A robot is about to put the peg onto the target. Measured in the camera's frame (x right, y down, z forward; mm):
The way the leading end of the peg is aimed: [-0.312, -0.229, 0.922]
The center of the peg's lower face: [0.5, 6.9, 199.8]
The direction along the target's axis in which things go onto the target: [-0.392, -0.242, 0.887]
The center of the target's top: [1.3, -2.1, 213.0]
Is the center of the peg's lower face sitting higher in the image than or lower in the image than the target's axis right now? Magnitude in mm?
lower, 5.2 mm

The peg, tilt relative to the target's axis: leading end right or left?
right

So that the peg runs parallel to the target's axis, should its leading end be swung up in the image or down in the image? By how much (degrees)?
up, 1°

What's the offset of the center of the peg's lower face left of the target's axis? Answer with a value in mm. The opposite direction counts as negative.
6.7
